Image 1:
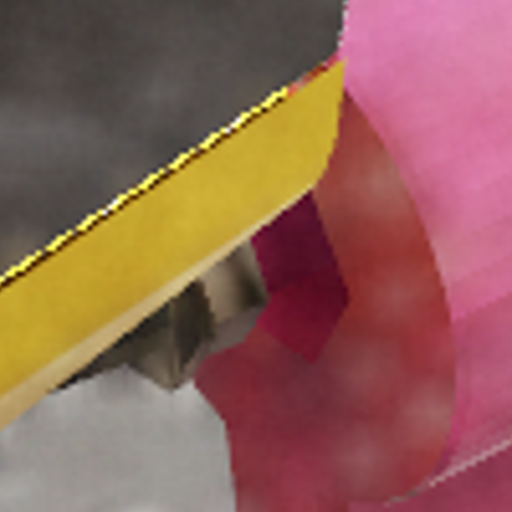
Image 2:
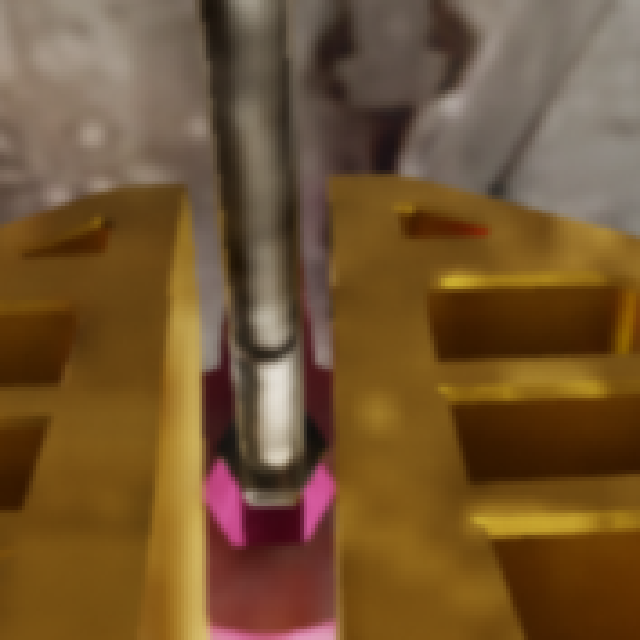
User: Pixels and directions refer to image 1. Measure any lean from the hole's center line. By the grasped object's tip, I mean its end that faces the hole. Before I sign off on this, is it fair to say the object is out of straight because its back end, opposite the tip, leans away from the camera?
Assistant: No
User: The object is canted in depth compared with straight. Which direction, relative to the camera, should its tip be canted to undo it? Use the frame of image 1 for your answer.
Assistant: Toward the camera
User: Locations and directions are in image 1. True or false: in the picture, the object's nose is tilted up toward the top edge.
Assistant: False
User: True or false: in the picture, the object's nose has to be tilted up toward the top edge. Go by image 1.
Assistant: True
